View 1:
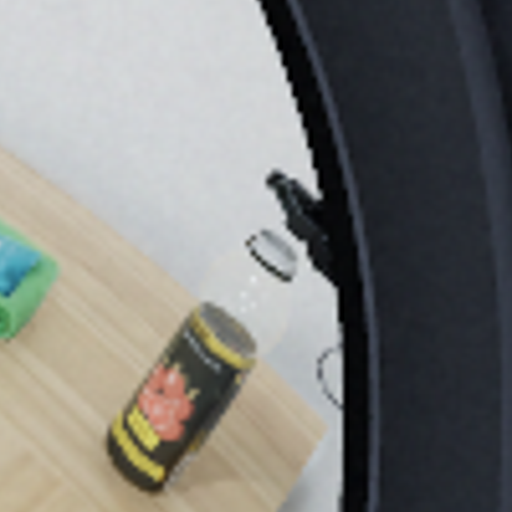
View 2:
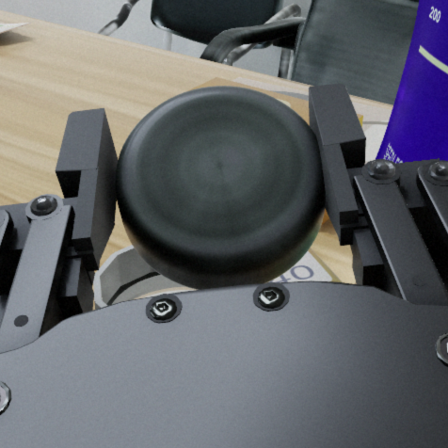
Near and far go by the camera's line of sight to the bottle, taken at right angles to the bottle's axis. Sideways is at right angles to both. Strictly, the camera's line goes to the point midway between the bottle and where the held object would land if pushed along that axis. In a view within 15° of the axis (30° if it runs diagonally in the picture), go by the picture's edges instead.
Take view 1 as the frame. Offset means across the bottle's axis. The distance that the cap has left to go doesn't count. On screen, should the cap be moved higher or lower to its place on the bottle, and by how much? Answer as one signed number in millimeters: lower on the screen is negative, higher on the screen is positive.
-7.1 mm
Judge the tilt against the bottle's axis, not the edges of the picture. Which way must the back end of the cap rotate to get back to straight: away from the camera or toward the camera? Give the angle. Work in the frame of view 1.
Toward the camera, 16°
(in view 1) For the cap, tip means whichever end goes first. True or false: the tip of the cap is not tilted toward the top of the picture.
False
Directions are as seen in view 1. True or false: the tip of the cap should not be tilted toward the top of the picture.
True
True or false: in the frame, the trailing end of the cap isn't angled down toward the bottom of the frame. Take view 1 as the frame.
False
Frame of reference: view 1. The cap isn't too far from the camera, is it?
Yes, it is.
